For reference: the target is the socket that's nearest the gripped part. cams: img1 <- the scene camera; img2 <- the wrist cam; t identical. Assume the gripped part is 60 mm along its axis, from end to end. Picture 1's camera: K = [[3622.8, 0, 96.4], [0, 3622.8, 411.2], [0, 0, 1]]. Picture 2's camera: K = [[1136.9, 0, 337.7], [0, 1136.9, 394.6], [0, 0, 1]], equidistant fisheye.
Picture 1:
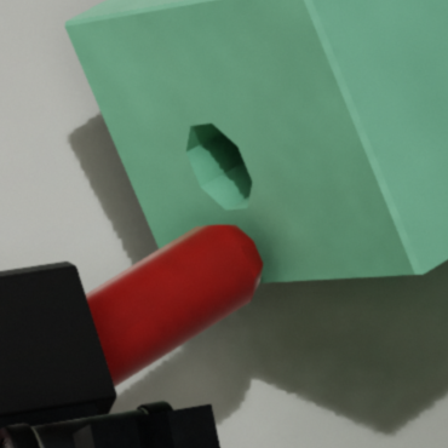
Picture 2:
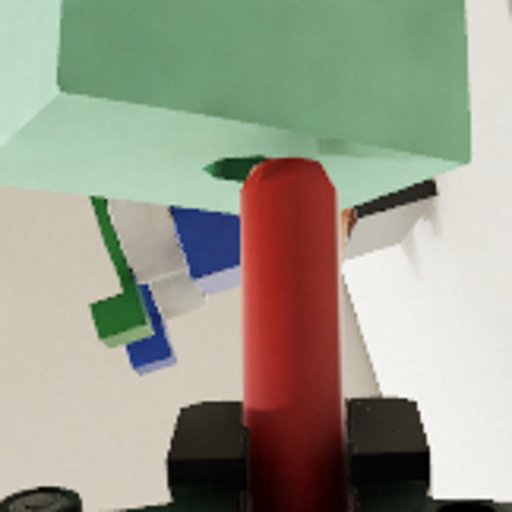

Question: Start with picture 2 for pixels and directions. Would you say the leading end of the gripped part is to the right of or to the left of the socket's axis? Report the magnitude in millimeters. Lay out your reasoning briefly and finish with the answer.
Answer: Leading end at (289, 165), socket at (252, 169)
Gap along the axis ≈ 2.2 mm
Pushed straight in, it lands at (289, 146)
Its miss has a component of 36.7 px to the right
Scale that way ≈ 8.96 px/mm
Offset = 36.7 / 8.96 = 4.1 mm
=> 4.1 mm right
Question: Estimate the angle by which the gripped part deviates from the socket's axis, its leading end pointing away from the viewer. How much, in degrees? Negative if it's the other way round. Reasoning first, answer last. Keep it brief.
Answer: If it were straight, the gripped part would be seen about 74° from end-on
It's seen about 73° from end-on
Its tail end leans 74 - 73 = 1° toward the viewer, so its leading end points away from the viewer
=> 1
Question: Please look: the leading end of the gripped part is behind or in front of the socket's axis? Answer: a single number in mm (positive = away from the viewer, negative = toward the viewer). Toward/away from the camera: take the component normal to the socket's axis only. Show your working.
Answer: Picture 2: leading end at (289, 165), socket at (252, 169)
Picture 1: leading end at (242, 252), socket at (218, 167)
Let g be the gap along the axis, d the offset away from picture 2's camera, and s the offset to the right in picture 2
s ≈ 4.1 mm
In picture 2 it looks -0.4 mm out along the axis: 0.96 g + 0.27 d = -0.4
In picture 1 it looks 10.0 mm across the axis (down is positive): -0.96 d + 0.3 s = 10.0
Solving: g = 2.2 mm, d = -9.1 mm
=> -9.1
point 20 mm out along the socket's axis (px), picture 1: (88, 241)
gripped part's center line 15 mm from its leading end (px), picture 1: (146, 311)
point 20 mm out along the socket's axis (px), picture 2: (252, 341)
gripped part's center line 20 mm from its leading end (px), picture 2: (293, 350)
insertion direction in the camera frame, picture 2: [-0.01, -1.00, 0.08]
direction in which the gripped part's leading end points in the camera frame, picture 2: [-0.03, -1.00, 0.10]
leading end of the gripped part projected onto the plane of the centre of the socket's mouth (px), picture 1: (256, 244)
